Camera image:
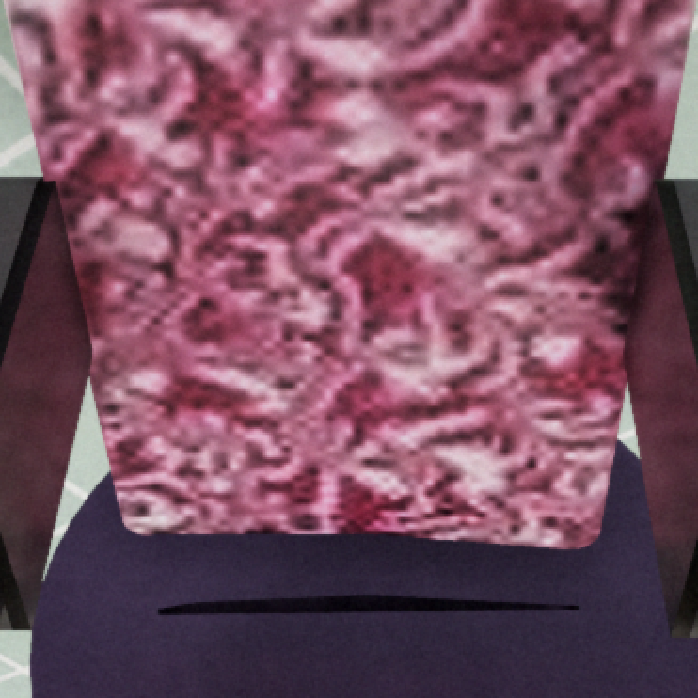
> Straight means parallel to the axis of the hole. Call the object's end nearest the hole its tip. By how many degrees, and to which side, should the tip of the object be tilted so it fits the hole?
3.8° to the right
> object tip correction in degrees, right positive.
3.8
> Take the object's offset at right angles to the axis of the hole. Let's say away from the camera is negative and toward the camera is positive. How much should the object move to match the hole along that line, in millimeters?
-4.7 mm
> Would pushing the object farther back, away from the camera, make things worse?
No
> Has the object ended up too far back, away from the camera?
No
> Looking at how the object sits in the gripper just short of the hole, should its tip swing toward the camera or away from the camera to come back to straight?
Its tip should swing 3.6° away from the camera.
